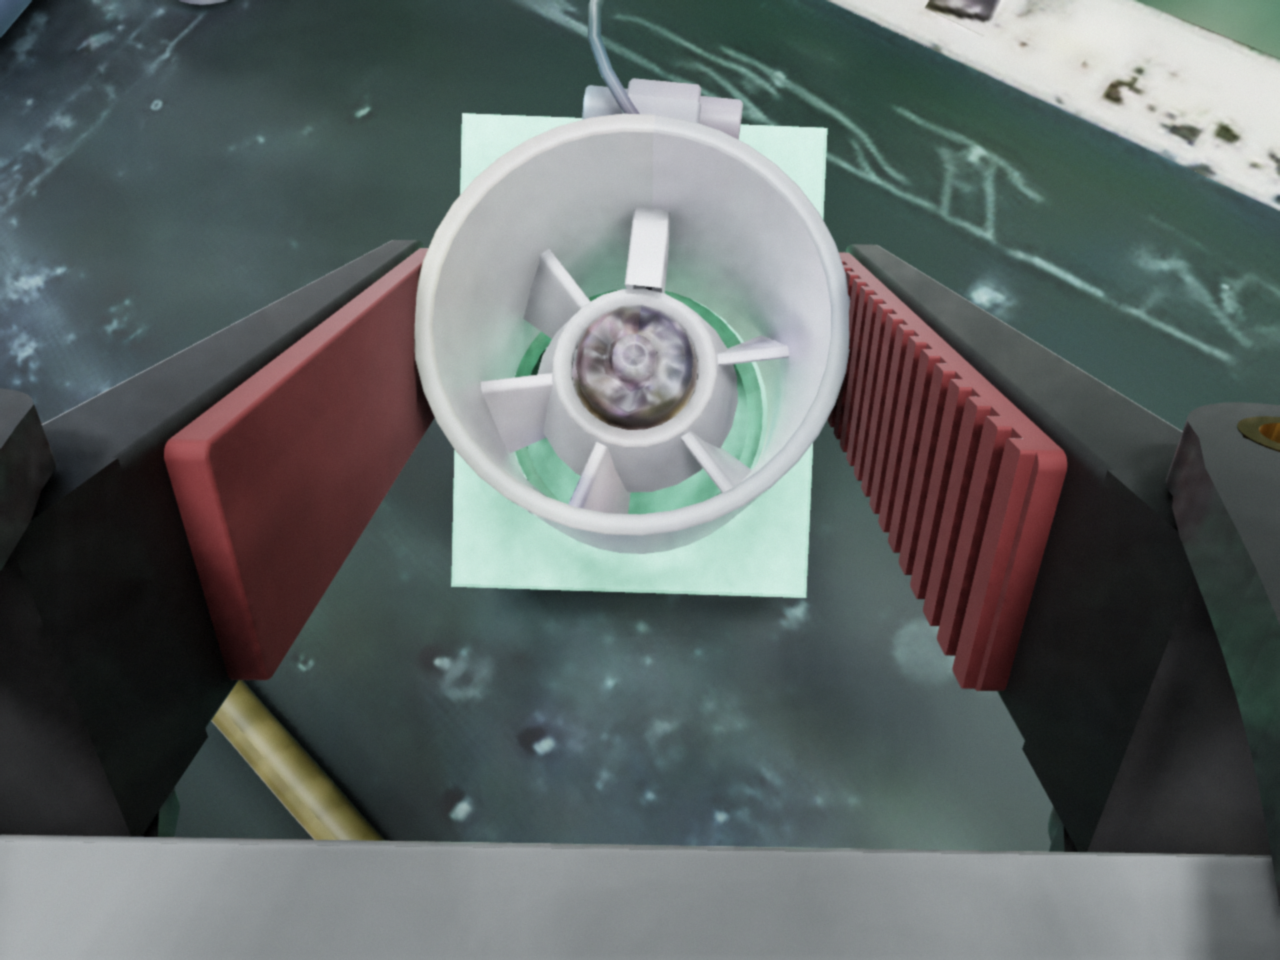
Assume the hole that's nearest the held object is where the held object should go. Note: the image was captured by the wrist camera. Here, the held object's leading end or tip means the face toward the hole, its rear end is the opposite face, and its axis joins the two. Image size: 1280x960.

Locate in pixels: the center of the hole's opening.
(636, 414)
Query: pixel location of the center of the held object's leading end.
(637, 412)
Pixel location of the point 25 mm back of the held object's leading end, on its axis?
(635, 378)
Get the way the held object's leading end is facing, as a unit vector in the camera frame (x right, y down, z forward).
[0.01, 0.14, 0.99]
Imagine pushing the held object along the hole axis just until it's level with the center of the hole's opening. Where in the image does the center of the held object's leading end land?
(636, 415)
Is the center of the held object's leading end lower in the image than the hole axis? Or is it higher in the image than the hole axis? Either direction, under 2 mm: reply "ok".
ok
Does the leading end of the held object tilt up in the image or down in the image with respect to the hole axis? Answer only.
down
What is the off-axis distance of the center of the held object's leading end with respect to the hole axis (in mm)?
0.3
